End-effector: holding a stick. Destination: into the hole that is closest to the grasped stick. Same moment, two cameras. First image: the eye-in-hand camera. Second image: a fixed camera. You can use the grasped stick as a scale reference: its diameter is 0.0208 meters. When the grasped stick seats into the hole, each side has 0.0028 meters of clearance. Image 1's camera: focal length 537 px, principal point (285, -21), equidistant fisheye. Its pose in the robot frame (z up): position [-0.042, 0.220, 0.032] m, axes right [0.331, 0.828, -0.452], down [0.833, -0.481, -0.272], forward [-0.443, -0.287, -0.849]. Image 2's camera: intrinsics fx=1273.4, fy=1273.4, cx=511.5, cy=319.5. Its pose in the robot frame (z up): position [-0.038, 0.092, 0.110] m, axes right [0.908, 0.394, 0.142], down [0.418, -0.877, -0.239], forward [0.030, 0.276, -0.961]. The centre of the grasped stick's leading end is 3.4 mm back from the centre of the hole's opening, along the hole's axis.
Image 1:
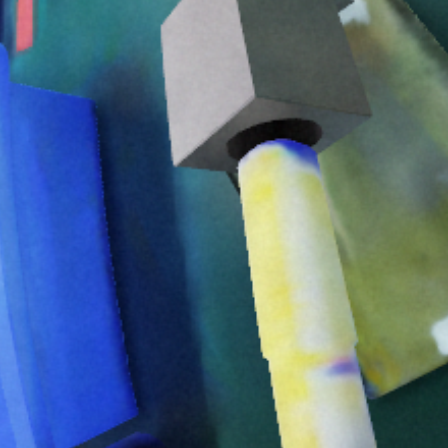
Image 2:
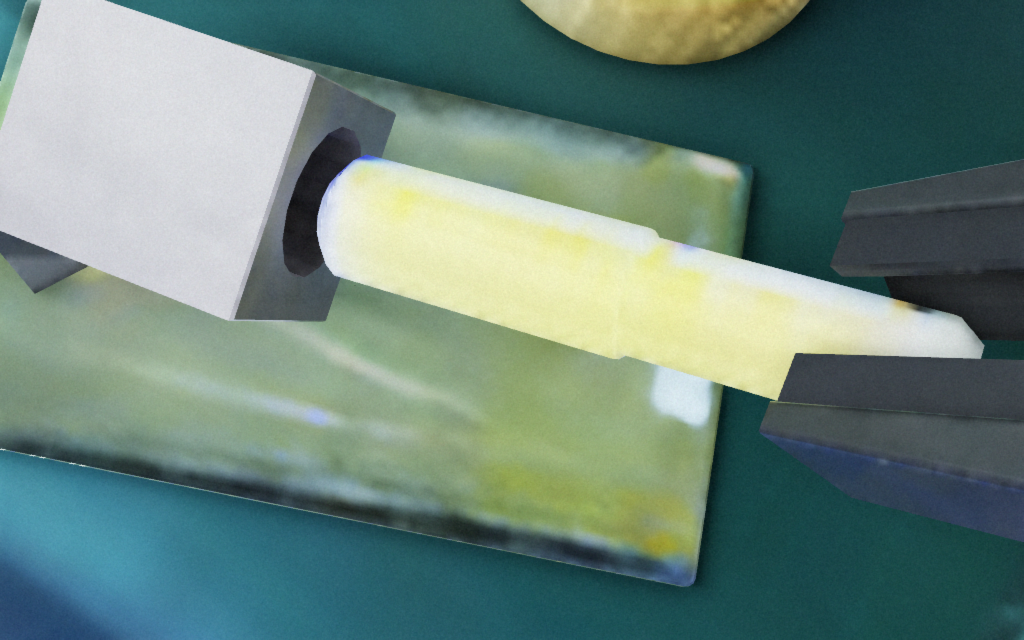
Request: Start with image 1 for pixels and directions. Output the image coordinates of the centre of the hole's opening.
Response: (274, 142)
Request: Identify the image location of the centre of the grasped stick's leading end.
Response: (276, 154)
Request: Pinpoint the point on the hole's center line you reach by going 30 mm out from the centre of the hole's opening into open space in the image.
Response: (298, 248)
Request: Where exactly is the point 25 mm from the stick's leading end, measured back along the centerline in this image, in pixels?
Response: (291, 239)
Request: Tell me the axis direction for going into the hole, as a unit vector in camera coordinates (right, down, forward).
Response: [-0.20, -0.73, 0.65]
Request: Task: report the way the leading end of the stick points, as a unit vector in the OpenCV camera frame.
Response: [-0.15, -0.65, 0.75]
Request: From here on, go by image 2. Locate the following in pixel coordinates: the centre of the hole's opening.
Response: (323, 203)
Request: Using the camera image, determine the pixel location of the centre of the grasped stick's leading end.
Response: (340, 212)
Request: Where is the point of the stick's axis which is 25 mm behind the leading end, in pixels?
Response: (472, 249)
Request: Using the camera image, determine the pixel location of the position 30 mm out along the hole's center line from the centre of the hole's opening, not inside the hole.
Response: (484, 261)
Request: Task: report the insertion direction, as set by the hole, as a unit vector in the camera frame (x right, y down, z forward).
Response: [-0.91, -0.34, 0.22]
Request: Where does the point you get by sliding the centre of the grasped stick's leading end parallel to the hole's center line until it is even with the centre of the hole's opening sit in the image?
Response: (323, 205)
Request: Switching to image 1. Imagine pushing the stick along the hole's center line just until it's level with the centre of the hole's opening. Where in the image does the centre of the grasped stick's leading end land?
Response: (273, 143)
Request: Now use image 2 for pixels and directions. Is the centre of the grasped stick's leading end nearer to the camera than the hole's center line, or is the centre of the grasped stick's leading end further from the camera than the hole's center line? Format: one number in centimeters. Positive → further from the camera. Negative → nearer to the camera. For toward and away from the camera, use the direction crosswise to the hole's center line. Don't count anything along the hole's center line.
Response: 0.02
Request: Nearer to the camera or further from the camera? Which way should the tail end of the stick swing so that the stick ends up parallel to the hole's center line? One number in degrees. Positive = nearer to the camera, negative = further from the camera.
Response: -7
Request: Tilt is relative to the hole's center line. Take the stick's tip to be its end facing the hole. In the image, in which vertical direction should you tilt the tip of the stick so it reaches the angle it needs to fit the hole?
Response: Up
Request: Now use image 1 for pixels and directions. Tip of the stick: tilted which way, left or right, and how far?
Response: 2° to the right
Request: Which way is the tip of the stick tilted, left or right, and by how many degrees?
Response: Right, 2 degrees
